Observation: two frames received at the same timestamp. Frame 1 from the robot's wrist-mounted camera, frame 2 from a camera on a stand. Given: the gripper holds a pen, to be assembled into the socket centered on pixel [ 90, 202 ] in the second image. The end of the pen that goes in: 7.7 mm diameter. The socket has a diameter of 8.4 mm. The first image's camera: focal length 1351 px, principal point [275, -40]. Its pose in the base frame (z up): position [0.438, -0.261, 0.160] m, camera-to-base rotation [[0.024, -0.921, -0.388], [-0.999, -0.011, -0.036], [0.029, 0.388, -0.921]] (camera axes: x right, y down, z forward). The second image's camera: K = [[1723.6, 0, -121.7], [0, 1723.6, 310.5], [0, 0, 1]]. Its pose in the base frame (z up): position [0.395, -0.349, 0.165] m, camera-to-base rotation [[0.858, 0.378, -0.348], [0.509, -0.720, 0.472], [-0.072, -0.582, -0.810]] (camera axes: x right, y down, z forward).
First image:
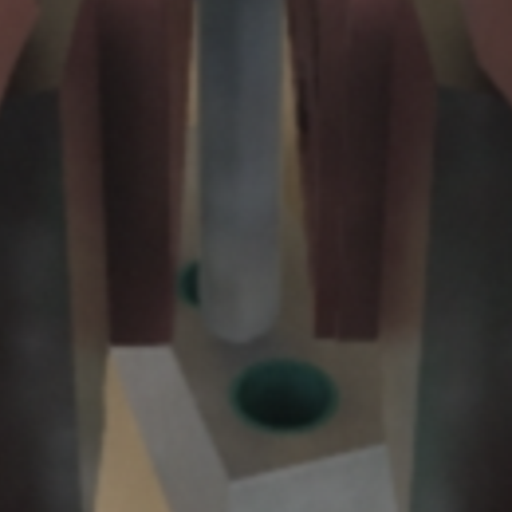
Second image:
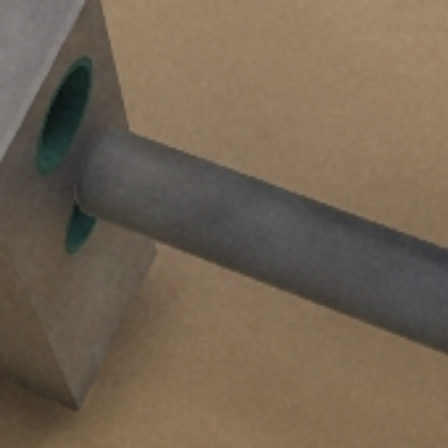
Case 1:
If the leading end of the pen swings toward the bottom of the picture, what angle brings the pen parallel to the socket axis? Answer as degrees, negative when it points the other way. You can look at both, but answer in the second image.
0

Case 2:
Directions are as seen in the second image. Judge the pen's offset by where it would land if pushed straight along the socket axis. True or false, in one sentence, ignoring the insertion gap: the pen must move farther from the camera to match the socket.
True, it must move farther from the camera.

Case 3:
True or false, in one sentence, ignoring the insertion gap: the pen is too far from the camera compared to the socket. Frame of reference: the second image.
False, it is not too far from the camera.
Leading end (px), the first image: [239, 321]
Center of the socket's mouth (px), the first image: [224, 283]
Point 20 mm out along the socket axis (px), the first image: [226, 110]
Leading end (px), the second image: [90, 166]
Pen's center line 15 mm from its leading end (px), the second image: [257, 229]
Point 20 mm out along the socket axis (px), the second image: [305, 287]
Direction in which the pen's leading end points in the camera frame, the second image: [-0.86, -0.37, 0.34]
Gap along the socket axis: 0.5 mm
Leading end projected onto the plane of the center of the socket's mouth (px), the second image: [84, 164]
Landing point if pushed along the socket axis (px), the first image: [239, 325]

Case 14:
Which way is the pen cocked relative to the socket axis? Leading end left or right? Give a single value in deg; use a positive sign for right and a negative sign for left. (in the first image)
1
